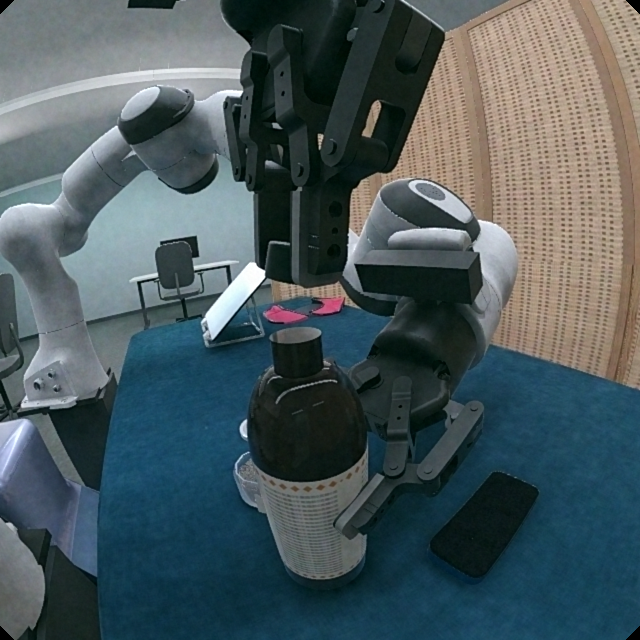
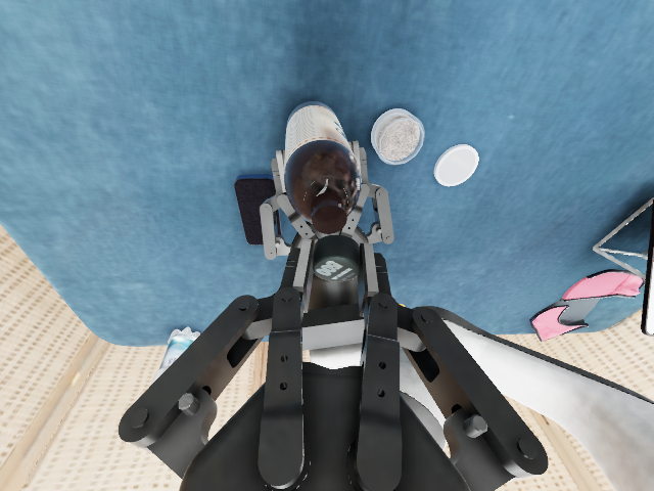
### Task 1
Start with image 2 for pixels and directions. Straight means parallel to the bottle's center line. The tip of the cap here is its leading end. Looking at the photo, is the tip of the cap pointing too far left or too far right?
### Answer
It's pointing too far right.

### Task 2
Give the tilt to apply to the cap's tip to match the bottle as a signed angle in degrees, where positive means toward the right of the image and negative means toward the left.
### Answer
-11°

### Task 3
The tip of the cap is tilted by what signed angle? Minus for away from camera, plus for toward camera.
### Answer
+10°

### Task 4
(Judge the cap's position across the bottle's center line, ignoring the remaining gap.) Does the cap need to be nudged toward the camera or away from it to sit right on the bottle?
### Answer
Toward it

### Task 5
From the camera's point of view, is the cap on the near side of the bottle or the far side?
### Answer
The far side.

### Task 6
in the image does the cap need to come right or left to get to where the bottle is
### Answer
left

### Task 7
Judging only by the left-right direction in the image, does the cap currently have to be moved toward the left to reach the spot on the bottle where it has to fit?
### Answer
Yes
